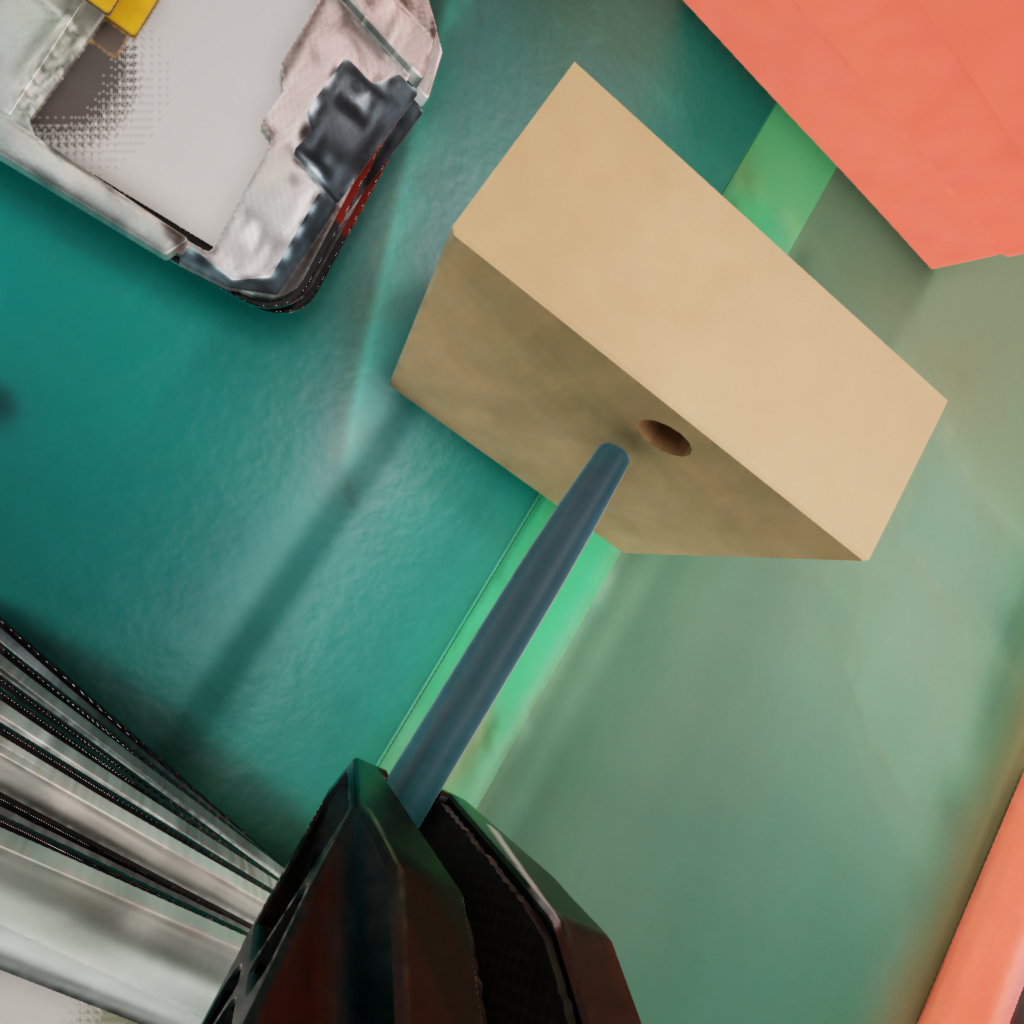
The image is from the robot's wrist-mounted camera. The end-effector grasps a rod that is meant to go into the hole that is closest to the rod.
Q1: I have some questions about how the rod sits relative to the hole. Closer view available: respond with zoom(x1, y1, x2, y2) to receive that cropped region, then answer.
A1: zoom(470, 350, 730, 610)
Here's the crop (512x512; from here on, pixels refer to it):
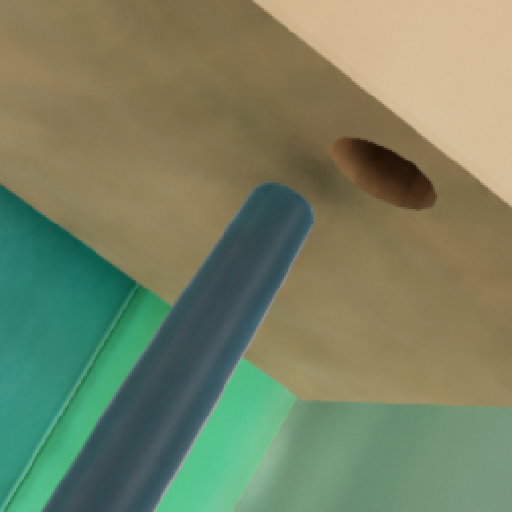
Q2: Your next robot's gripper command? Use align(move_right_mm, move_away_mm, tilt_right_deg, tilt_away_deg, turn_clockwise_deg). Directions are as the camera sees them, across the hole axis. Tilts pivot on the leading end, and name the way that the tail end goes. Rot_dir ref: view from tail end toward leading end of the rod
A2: align(4.9, -4.2, 0, 0, 0)
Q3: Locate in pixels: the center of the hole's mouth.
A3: [382, 174]
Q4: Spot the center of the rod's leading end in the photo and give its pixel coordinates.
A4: [290, 195]
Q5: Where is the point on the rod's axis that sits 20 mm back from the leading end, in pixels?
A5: [152, 422]
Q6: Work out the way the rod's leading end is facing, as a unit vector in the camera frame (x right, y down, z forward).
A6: [0.52, -0.83, 0.20]
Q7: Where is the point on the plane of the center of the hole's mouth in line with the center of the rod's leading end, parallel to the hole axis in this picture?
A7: [311, 160]
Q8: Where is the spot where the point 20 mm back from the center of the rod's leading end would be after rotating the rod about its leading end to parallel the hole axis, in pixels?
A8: [150, 422]
